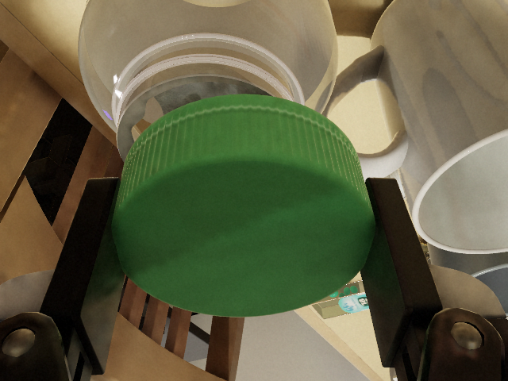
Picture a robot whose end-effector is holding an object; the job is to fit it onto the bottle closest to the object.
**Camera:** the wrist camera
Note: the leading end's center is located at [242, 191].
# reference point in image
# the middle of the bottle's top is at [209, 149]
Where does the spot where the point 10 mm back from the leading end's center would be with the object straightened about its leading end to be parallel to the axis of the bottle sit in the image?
[244, 224]
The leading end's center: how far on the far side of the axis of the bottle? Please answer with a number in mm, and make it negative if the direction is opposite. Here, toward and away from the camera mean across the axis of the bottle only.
0
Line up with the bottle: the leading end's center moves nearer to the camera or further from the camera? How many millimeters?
0 mm
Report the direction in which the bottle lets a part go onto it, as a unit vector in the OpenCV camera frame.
[-0.04, -0.77, 0.63]
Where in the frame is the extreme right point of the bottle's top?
[300, 148]
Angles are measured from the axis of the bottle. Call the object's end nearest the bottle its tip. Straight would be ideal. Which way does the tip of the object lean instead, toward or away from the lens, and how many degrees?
Away from the lens, 5°
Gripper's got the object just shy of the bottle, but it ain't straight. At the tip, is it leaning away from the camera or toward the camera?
Away
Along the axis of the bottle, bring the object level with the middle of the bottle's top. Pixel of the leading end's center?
[241, 147]
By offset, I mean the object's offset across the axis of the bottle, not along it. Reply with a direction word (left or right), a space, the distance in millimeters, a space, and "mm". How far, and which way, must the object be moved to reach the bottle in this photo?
left 9 mm
